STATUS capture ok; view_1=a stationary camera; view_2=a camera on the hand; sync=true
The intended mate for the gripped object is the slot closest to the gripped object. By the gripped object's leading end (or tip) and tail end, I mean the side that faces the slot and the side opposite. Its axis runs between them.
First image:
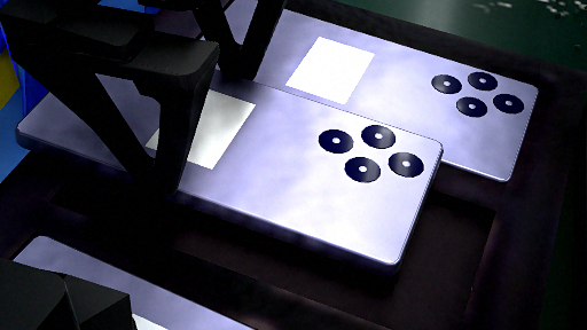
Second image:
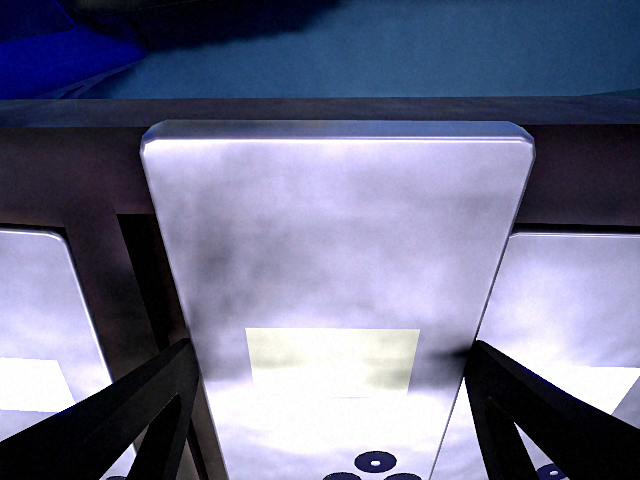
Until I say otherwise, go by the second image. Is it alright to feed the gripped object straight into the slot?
Not yet. Move the gripped object 15.3 mm to the left and 27.7 mm away from the viewer. Then guide it straight in.

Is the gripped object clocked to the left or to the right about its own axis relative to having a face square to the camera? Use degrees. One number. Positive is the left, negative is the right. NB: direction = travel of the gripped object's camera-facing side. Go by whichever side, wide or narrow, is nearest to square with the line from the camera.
-1

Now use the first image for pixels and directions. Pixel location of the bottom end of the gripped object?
(233, 151)

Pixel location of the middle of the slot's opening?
(278, 207)

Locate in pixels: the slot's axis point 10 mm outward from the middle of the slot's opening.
(281, 189)

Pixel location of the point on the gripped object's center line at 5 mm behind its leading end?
(234, 142)

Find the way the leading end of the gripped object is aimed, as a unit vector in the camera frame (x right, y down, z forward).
[-0.11, 0.72, 0.68]

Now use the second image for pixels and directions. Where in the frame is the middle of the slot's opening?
(282, 407)

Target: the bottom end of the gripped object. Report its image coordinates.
(330, 371)

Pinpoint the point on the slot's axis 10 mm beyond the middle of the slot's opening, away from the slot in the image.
(280, 434)

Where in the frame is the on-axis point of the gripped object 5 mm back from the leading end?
(330, 385)

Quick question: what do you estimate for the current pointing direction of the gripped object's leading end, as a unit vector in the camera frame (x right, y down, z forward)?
[0.01, -0.59, 0.81]

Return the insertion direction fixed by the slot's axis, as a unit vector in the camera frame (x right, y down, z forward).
[0.01, -0.58, 0.82]

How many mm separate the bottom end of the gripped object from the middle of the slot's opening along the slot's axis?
5.2 mm

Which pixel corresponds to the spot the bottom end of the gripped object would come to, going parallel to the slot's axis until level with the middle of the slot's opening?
(330, 358)

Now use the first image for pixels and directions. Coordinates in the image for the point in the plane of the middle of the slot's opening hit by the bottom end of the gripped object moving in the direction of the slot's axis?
(233, 160)

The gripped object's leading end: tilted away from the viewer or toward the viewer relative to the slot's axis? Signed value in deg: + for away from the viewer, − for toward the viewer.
0

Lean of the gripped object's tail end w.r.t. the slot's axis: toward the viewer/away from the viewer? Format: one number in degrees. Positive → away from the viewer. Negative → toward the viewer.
0
